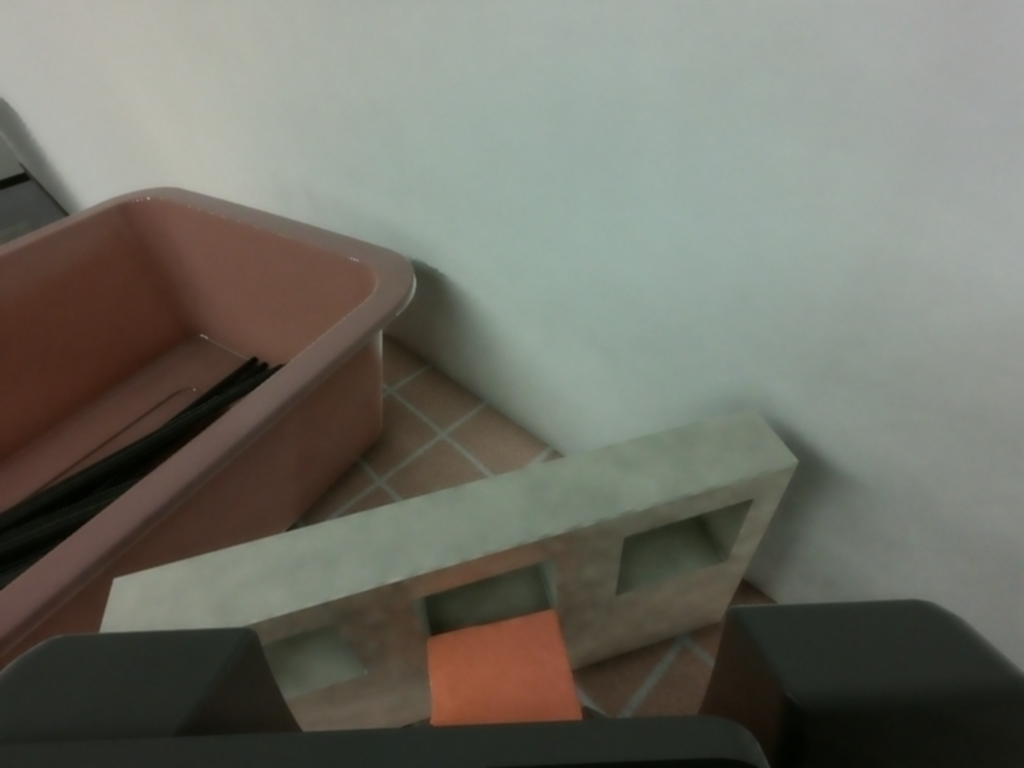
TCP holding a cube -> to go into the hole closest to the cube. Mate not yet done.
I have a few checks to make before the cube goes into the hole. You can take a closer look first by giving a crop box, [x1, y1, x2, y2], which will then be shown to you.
[390, 508, 650, 768]
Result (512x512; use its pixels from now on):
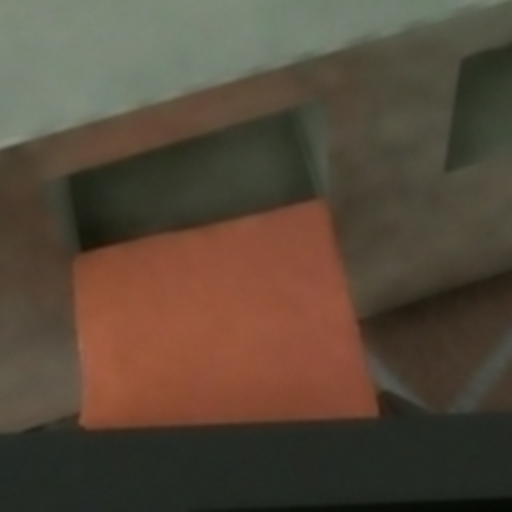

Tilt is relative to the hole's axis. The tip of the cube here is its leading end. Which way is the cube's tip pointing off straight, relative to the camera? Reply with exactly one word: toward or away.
away

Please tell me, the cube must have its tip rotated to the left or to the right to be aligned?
To the left.

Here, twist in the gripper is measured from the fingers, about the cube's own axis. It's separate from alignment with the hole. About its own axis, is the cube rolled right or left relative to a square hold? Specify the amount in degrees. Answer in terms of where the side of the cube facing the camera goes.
left, 5°

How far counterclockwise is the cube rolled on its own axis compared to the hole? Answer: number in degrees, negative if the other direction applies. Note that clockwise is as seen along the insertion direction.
1

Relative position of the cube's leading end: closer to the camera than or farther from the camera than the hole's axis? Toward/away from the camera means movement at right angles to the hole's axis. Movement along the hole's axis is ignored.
farther

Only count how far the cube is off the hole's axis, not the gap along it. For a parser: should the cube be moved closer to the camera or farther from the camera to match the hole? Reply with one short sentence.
It should be moved closer to the camera.
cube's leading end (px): (215, 281)
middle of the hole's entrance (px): (198, 197)
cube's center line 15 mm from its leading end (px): (232, 396)
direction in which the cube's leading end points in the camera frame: [-0.16, -0.57, 0.80]
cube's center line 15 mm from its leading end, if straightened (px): (244, 399)
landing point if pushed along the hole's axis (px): (207, 249)
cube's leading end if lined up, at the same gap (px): (206, 231)
